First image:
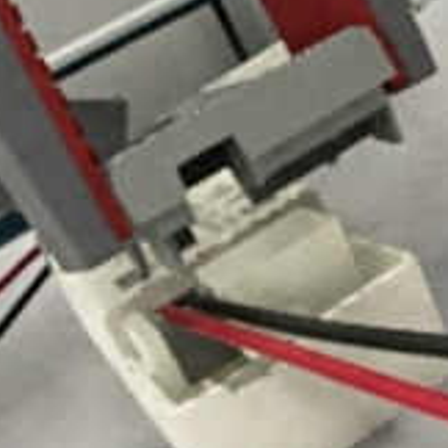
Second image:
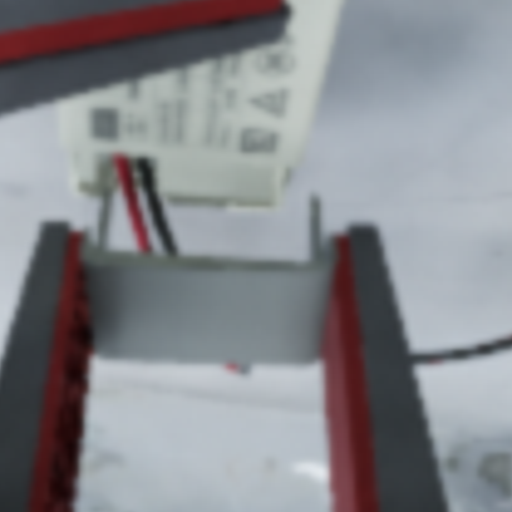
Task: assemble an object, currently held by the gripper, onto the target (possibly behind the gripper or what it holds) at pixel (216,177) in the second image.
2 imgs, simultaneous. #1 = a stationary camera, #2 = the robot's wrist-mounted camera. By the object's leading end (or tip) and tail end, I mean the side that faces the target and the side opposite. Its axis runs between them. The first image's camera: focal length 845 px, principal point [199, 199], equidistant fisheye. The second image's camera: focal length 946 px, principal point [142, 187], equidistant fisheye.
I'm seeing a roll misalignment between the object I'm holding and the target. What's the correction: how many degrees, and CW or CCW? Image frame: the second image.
4° CW

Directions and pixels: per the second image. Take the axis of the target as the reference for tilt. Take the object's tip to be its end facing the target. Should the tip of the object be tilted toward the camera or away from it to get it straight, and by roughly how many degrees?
Toward the camera, 10°

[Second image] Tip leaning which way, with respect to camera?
Away from the camera.

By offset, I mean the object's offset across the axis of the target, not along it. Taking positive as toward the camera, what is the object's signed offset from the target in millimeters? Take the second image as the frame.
-9.1 mm

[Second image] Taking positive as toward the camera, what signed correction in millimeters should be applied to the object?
+9.1 mm

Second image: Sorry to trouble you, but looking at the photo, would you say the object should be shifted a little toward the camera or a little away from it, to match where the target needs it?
toward
